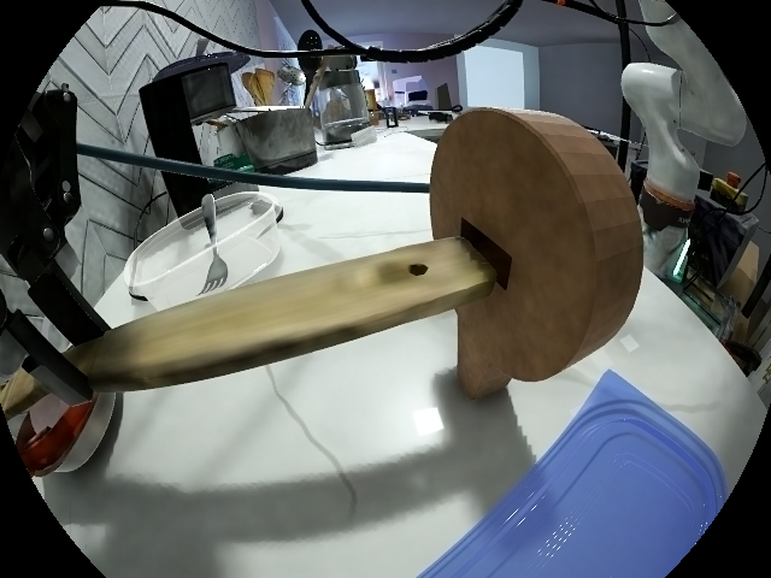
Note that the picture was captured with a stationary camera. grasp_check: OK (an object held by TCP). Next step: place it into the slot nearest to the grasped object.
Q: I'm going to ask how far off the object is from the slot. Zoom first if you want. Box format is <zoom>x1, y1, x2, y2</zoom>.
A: <zoom>230, 60, 650, 480</zoom>
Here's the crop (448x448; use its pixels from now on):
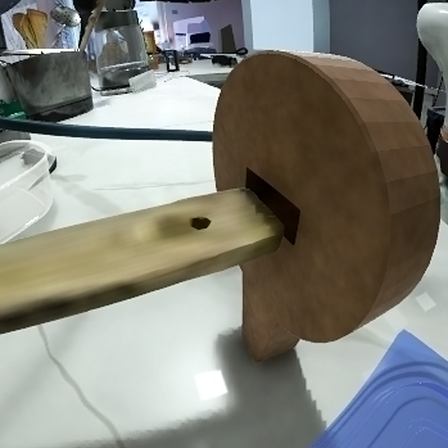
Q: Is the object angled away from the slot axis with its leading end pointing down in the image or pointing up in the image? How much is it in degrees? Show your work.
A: Leading end at (266, 215)
50 mm back along its center line: (77, 260)
If it were straight, that would be at (78, 264)
The difference has a component of 4.6 px up in the image
At about 4.17 px/mm, that's 4.6 / 4.17 = 1.1 mm
Its tail end leans asin(1.1 / 50) = 1° that way, so its leading end points down in the image
Answer: Down, 1°
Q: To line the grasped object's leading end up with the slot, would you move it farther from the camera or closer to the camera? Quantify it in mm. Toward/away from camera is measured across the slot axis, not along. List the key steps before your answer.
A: Leading end at (266, 215), slot at (268, 203)
Gap along the axis ≈ 2.1 mm
Pushed straight in, it lands at (273, 213)
Its miss has a component of 1.8 px closer to the camera
Scale that way ≈ 1.79 px/mm
Offset = 1.8 / 1.79 = 1.0 mm
Answer: Farther, 1.0 mm
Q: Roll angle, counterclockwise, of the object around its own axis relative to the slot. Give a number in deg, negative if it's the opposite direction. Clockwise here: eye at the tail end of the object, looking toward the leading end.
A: -5
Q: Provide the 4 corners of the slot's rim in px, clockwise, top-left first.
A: (246, 166), (300, 210), (294, 246), (245, 197)
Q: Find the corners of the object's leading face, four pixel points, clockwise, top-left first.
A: (251, 186), (288, 229), (283, 248), (249, 204)
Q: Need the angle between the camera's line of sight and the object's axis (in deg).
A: 62°
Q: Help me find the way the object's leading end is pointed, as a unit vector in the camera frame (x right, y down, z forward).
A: [0.96, -0.23, 0.13]
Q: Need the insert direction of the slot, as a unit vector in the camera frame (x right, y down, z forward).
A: [0.96, -0.25, 0.14]
